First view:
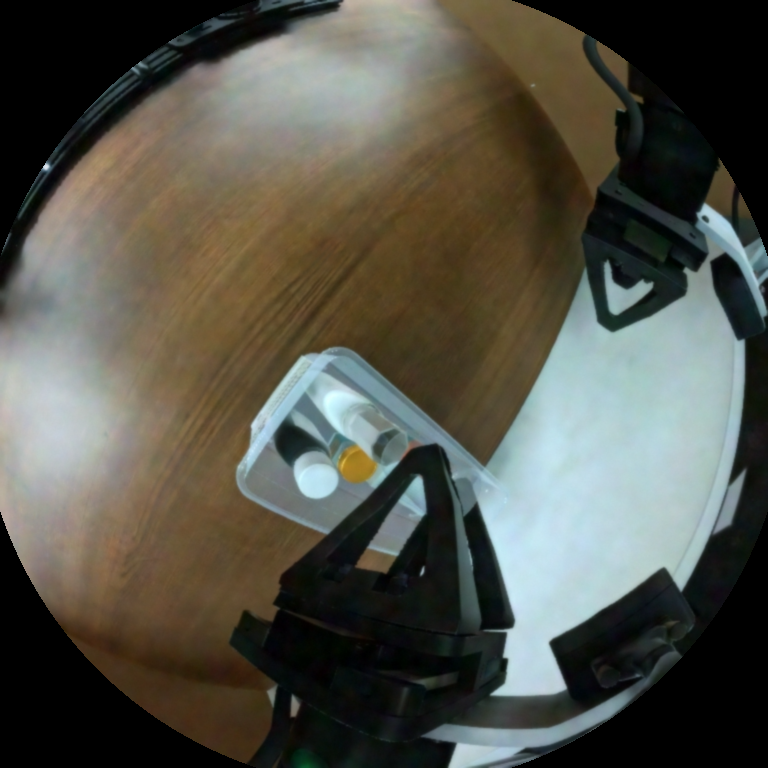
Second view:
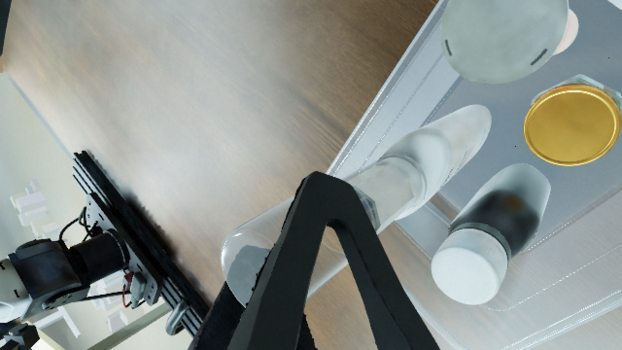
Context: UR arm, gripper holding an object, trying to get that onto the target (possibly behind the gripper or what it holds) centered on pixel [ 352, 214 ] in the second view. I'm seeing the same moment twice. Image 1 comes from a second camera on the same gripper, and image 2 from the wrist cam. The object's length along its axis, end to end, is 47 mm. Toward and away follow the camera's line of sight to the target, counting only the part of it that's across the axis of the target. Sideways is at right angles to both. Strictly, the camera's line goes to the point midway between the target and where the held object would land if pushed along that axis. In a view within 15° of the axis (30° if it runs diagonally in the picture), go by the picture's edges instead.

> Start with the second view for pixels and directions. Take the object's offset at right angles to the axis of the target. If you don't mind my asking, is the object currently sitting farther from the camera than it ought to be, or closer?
closer

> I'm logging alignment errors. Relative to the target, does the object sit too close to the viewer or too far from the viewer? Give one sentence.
It sits too close to the viewer.

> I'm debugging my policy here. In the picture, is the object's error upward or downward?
Upward

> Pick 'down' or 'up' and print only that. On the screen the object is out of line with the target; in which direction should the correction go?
down

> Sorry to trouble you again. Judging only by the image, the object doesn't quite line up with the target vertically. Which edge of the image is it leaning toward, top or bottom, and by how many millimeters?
Top, 2.4 mm
